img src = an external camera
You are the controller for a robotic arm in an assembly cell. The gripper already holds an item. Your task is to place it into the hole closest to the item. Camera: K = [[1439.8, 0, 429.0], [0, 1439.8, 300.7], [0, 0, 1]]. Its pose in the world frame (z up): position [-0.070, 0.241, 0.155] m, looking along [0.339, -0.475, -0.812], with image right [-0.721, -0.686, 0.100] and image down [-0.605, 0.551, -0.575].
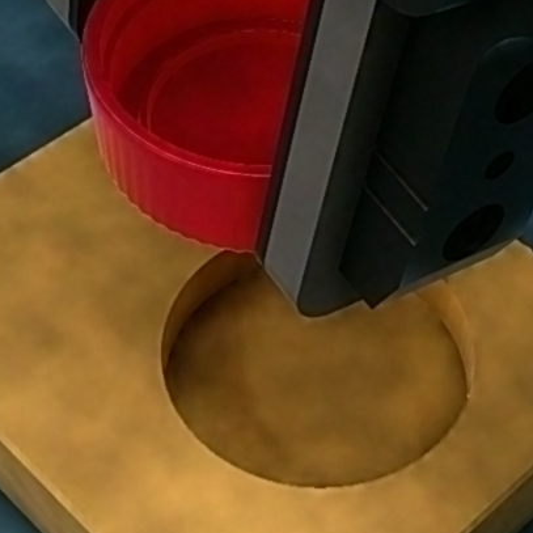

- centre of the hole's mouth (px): [319, 348]
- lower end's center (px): [263, 131]
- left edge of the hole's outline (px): [161, 342]
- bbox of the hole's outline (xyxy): [161, 225, 474, 487]
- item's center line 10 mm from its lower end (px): [263, 58]
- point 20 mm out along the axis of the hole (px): [327, 242]
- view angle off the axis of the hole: 33 deg
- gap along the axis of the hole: 30.2 mm
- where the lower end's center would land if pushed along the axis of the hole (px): [261, 305]

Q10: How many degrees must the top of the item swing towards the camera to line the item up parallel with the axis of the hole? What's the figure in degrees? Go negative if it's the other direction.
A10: 1

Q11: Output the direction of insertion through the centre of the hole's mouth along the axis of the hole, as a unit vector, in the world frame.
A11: [0.00, 0.00, -1.00]

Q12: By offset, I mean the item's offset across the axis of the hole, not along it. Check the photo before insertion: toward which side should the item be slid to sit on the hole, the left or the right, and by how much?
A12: The right, 6.9 mm

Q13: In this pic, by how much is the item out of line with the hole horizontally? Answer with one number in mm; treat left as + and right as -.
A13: +6.9 mm

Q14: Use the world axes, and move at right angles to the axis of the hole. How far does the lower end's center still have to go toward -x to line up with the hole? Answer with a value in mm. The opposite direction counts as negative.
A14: 8.8

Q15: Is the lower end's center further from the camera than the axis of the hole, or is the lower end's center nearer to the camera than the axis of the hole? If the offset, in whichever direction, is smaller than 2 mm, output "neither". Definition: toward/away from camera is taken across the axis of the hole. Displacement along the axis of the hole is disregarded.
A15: further

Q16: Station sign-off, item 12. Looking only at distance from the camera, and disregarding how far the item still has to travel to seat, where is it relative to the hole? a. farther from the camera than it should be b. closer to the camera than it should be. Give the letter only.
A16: a

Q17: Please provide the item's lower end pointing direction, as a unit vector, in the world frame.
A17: [-0.01, 0.01, -1.00]
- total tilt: 1 deg
